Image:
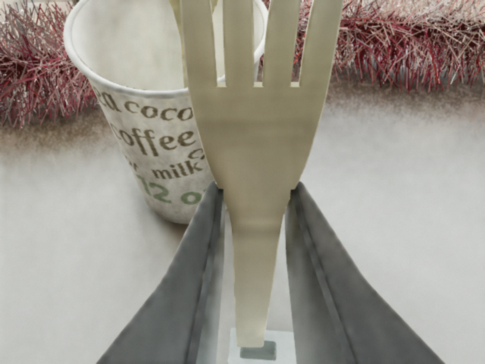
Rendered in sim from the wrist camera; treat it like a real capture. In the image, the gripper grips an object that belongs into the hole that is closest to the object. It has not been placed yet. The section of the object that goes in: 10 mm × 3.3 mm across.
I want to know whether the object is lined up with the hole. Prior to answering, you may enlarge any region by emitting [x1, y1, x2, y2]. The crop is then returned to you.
[180, 254, 290, 364]
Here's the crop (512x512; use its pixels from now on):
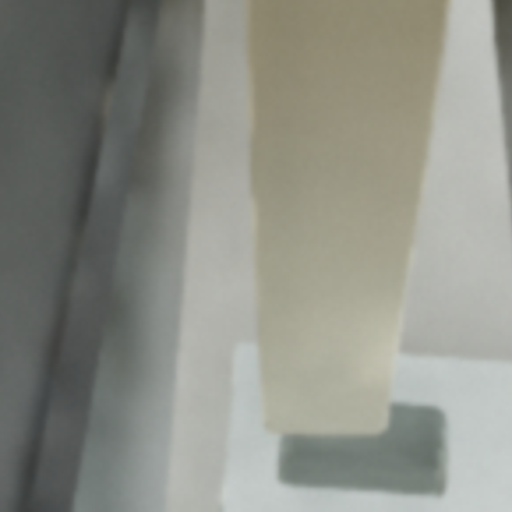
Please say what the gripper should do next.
Twist the object 4.0° clockwise, as seen from its top. Move the object 3.3 mm to the right and 4.5 mm further from the camera. Then push it straight in.
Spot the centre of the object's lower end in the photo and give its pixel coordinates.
(324, 414)
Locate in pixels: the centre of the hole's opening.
(363, 444)
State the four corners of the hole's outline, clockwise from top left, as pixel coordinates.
(283, 393), (449, 406), (446, 497), (276, 484)
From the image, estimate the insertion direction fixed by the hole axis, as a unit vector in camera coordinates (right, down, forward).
[0.00, 0.61, 0.80]
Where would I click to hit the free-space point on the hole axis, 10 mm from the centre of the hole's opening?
(367, 405)
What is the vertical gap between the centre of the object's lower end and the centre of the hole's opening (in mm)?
20.3
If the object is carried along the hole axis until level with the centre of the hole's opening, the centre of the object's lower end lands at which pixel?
(321, 494)
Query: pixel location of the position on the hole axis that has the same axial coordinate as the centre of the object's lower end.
(370, 361)
